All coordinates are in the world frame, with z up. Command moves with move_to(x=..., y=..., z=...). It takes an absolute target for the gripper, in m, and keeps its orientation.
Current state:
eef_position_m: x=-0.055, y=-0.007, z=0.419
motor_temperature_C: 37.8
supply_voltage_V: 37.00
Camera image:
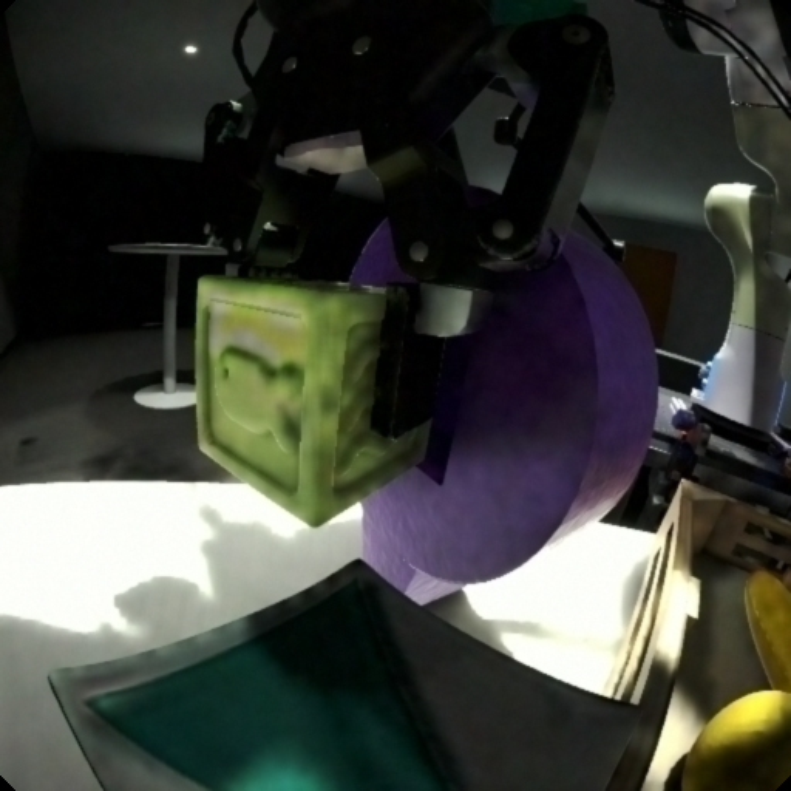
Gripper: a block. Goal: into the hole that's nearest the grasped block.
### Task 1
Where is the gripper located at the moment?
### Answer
x=-0.055, y=-0.007, z=0.419

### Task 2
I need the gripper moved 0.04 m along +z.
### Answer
move_to(x=-0.055, y=-0.007, z=0.459)
